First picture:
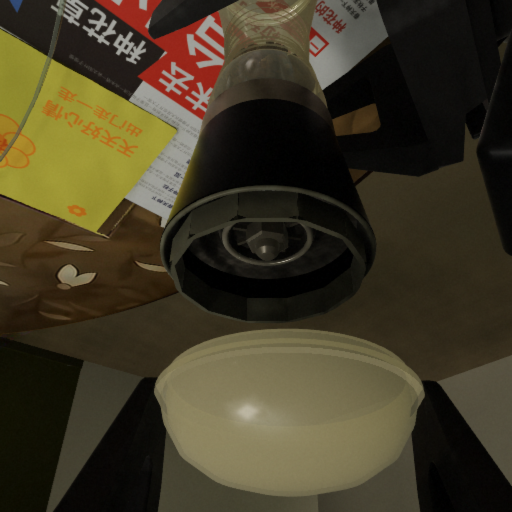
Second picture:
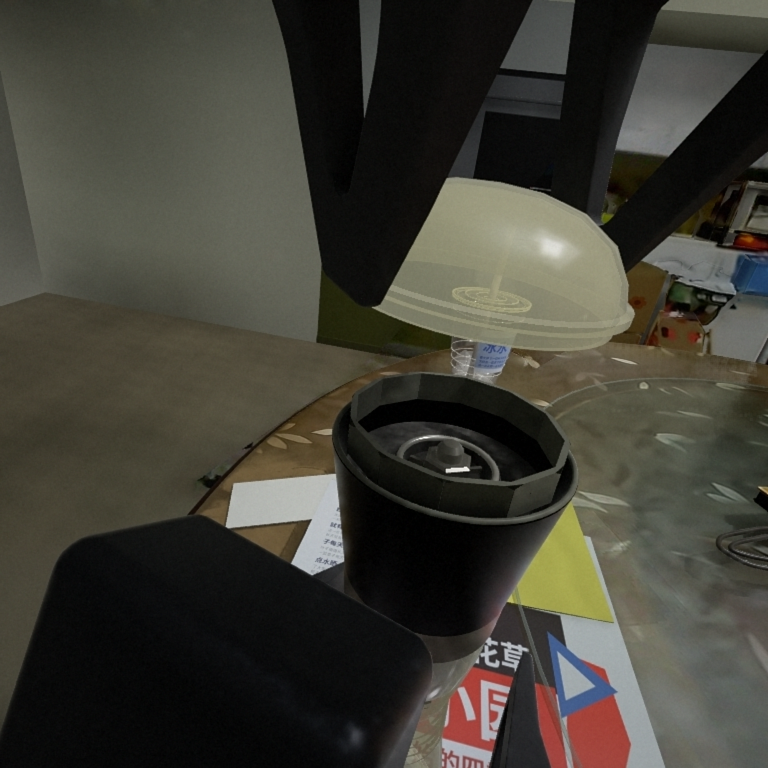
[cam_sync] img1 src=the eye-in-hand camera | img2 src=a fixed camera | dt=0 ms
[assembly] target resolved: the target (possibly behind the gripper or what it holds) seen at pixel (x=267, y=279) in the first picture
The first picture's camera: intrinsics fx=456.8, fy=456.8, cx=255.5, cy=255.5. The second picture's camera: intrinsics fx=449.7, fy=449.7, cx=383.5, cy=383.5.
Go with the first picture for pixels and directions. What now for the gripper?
Tilt the grasped object's tail end 3 degrees to the far side, pivoting on its leading end. Shift the grasped object 4.3 mm left. Then slide it straight on.

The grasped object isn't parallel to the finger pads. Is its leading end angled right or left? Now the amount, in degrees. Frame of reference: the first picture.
0 degrees

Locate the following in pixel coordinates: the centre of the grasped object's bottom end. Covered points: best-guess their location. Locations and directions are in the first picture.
(286, 388)

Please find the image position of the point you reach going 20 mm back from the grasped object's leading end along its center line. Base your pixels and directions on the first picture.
(288, 485)

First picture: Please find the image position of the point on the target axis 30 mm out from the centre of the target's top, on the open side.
(267, 391)

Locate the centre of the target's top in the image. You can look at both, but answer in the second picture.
(458, 416)

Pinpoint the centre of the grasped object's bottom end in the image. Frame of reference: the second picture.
(471, 294)

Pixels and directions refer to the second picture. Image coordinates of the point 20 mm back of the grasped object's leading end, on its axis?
(499, 188)

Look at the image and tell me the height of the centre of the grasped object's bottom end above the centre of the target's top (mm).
29.6 mm

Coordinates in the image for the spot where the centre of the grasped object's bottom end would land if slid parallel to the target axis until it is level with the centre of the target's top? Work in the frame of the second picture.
(445, 421)

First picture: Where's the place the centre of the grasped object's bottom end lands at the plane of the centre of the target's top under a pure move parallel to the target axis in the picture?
(283, 277)

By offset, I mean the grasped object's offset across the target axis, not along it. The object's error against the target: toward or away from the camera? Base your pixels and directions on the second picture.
Toward

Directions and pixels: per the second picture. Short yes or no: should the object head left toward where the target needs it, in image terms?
No

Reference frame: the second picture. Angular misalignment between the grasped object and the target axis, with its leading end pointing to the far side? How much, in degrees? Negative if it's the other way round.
2

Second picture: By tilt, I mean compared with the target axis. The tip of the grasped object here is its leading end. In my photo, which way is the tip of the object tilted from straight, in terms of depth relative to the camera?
Away from the camera
